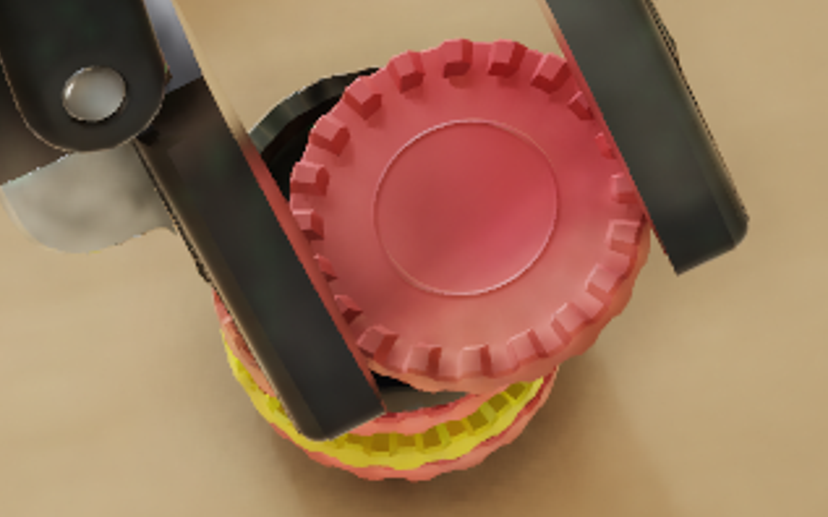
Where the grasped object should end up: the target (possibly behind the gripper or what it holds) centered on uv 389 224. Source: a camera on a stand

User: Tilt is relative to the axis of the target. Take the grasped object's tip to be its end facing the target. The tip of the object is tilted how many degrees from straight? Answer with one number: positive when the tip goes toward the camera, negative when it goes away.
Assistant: -2°

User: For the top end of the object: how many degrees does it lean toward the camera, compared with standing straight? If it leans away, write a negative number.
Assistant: +2°

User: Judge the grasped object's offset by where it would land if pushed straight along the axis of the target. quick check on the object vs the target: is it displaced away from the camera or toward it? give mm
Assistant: toward the camera, 2.4 mm

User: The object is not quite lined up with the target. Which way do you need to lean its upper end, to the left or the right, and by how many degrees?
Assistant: To the right, 12°

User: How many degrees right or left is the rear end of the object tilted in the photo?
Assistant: 12° left.

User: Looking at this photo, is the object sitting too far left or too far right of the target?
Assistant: It's sitting too far right.

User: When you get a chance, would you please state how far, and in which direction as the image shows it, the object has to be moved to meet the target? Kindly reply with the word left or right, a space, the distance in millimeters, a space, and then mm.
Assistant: left 7.5 mm
